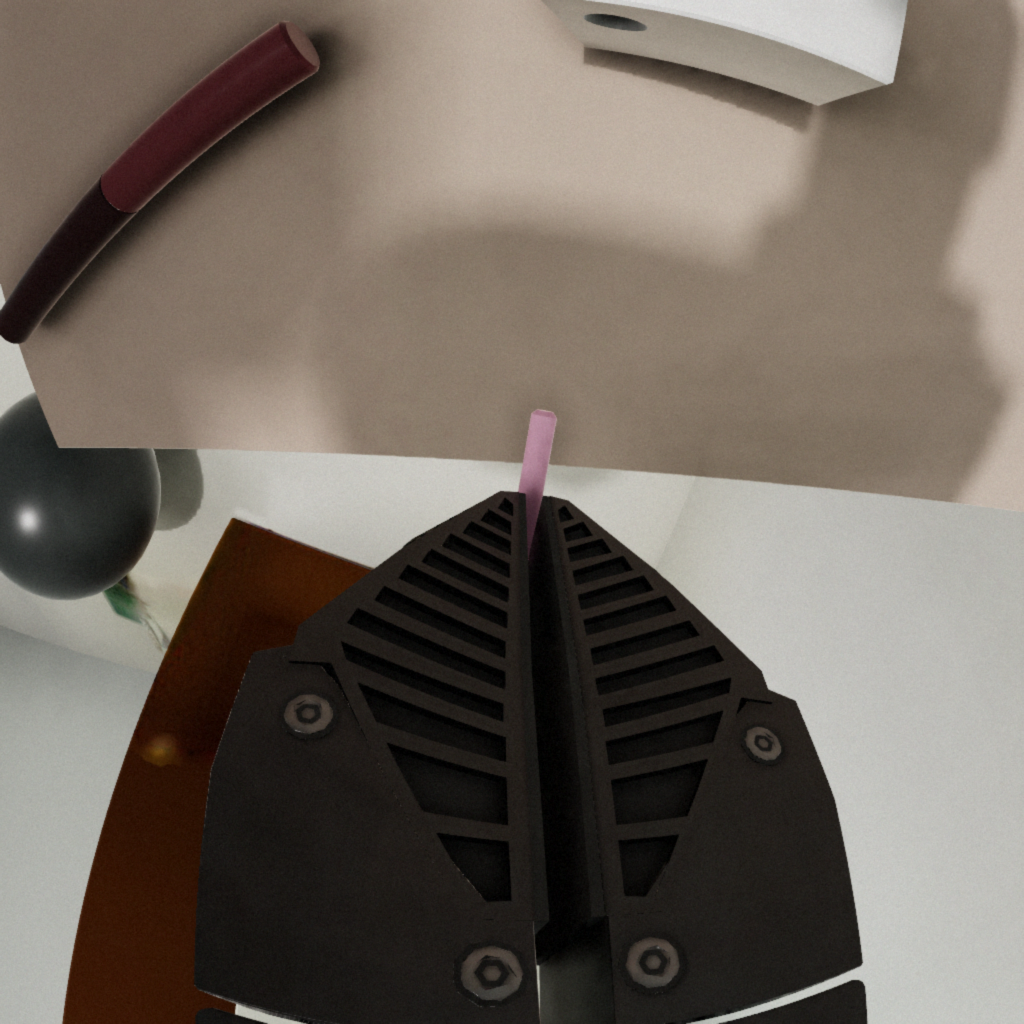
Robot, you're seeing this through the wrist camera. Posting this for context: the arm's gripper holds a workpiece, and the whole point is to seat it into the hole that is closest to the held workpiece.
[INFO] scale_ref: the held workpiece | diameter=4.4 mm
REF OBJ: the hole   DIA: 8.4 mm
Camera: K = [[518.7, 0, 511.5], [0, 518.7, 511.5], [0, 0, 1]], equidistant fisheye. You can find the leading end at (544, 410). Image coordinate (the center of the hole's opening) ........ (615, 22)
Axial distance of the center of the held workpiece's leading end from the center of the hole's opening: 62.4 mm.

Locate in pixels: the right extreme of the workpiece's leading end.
(557, 413)
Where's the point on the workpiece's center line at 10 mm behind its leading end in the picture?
(534, 467)
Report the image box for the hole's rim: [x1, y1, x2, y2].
[583, 13, 647, 31]
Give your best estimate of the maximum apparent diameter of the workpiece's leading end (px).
26
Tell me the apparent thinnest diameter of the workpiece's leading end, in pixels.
2
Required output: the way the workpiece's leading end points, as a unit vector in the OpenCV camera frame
[0.16, -0.95, -0.27]
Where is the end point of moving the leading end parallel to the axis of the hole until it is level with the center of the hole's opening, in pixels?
(612, 22)
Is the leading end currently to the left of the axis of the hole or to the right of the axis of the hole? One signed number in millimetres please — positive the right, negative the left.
-0.4
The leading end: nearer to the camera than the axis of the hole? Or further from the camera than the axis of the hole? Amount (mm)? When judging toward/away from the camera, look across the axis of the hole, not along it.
0.6 mm further
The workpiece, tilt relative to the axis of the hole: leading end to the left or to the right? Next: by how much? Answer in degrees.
0°
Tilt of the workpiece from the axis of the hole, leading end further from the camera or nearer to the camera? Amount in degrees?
26° further
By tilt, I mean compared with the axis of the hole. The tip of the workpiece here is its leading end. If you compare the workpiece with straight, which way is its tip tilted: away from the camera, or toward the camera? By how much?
Away from the camera, 26 degrees
